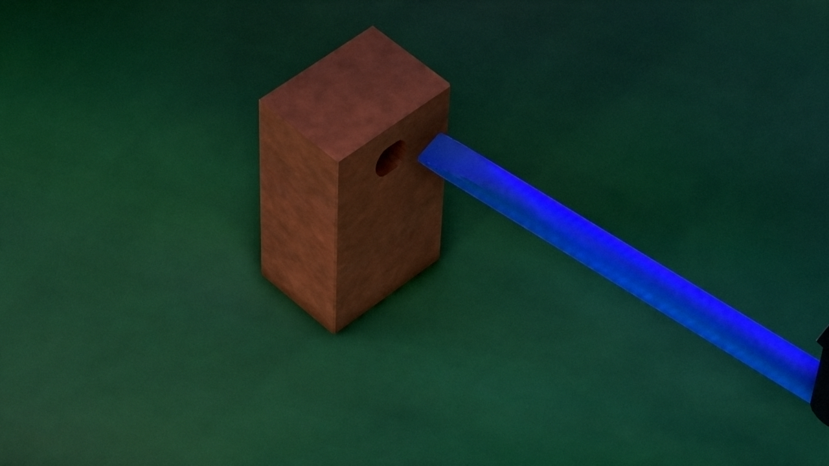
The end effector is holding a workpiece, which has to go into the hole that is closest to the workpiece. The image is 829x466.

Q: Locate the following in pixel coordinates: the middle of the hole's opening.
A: (391, 158)
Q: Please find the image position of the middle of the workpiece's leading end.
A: (428, 146)
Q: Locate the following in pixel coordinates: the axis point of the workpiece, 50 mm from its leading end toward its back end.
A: (615, 260)
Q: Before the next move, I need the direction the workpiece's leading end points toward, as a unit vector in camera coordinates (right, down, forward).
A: [-0.77, -0.49, 0.40]
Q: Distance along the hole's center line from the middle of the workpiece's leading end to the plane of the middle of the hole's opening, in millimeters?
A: 6.9 mm
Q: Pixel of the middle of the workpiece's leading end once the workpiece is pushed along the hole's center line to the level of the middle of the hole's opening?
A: (406, 128)
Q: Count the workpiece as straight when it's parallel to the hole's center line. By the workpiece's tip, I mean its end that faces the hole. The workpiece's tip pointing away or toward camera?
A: toward
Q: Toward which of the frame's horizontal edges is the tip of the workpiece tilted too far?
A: Toward the bottom edge
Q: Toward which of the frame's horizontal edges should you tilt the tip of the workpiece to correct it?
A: Toward the top edge
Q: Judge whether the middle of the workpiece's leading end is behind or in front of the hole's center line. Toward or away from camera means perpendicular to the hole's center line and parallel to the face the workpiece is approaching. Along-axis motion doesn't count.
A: In front
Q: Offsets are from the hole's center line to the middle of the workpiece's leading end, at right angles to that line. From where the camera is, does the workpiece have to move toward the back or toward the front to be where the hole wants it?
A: back
